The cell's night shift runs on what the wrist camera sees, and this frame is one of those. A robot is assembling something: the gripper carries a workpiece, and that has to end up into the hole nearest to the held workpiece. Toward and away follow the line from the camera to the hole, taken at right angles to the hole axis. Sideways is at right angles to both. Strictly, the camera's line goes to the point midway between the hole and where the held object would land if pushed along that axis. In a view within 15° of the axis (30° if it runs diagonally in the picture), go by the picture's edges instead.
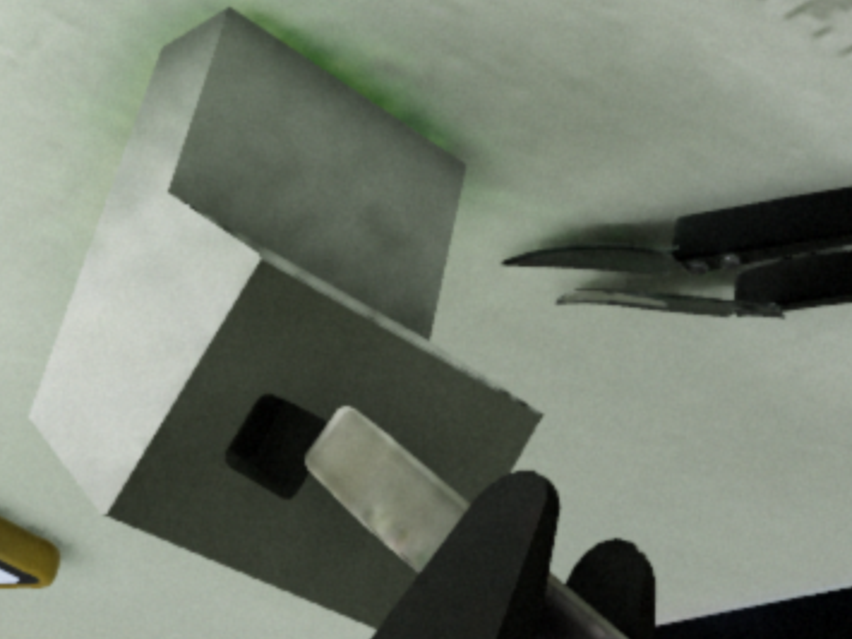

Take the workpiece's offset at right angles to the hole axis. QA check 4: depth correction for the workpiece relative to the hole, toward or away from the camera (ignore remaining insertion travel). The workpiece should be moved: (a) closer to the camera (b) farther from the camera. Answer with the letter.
b

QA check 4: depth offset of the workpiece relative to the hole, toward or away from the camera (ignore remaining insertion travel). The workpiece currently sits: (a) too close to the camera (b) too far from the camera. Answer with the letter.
a

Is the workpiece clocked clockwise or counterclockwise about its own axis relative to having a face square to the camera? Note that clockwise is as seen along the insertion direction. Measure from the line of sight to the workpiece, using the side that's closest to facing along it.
counterclockwise

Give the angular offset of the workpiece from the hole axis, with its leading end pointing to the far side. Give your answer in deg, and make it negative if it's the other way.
1

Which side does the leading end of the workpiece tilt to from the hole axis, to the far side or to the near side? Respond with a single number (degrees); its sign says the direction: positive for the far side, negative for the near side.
1

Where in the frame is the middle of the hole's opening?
(278,446)

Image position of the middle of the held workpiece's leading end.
(329,437)

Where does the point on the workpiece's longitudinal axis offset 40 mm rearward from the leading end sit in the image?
(529,611)

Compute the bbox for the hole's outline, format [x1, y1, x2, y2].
[225, 394, 330, 499]

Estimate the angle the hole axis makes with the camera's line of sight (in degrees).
32 degrees

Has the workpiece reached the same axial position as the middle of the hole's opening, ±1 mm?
no

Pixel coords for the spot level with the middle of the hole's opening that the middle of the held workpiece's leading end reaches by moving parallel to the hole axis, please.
(274,390)

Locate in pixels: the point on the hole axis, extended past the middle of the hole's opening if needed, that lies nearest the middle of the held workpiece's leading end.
(333,497)
